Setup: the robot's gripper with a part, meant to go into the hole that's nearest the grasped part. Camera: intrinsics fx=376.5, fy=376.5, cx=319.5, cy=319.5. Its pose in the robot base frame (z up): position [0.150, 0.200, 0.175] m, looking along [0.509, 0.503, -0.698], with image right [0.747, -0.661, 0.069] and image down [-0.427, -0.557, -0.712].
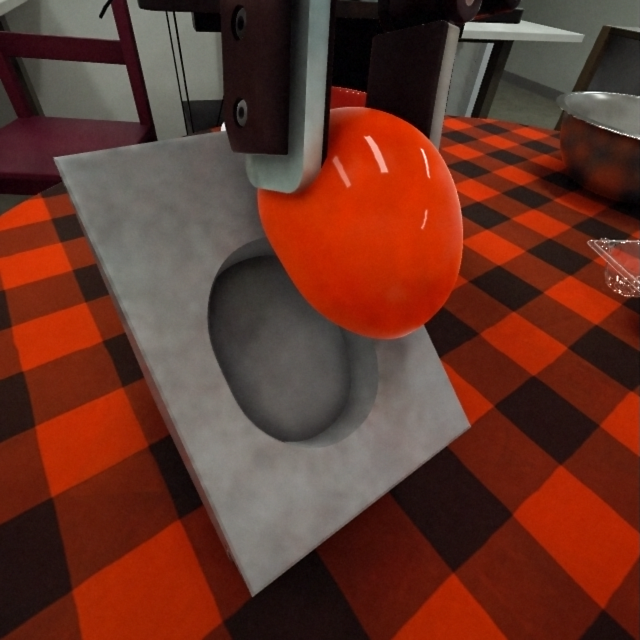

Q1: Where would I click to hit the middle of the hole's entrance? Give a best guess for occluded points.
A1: [298, 339]

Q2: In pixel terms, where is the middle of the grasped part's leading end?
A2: [348, 236]

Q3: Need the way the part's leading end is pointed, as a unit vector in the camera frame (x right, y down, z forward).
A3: [-0.37, 0.34, 0.86]

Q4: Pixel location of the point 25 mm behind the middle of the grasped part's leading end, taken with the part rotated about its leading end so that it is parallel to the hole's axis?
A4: [405, 188]

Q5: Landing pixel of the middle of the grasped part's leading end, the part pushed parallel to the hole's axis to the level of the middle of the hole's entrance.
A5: [323, 257]

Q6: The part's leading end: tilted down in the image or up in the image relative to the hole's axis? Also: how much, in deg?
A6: Down, 9°

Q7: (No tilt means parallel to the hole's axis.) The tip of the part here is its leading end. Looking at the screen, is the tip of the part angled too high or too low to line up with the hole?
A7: Too low

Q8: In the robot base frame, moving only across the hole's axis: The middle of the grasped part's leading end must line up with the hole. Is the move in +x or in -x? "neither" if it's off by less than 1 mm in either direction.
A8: -x

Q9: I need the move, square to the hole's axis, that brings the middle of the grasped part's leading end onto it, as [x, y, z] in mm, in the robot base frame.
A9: [-20.0, -13.3, -12.1]

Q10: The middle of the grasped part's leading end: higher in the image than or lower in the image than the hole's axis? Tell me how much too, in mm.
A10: Higher, 25.8 mm

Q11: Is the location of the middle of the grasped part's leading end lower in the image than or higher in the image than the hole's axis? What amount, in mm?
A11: Higher, 25.8 mm

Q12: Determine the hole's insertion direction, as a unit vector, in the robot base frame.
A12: [0.07, 0.61, -0.79]
